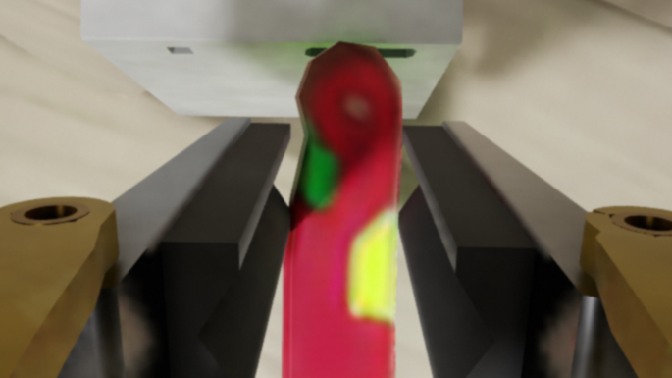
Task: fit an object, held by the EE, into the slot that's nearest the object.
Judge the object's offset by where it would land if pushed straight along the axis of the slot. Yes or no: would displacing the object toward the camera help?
No
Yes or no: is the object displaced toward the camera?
Yes
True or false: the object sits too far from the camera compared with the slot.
False
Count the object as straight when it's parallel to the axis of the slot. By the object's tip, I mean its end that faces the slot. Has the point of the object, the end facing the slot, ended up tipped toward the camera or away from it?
Toward the camera
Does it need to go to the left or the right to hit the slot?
right
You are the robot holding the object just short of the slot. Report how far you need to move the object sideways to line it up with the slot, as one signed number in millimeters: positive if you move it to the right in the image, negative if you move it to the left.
+2 mm
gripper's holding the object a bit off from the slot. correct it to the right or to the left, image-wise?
to the right
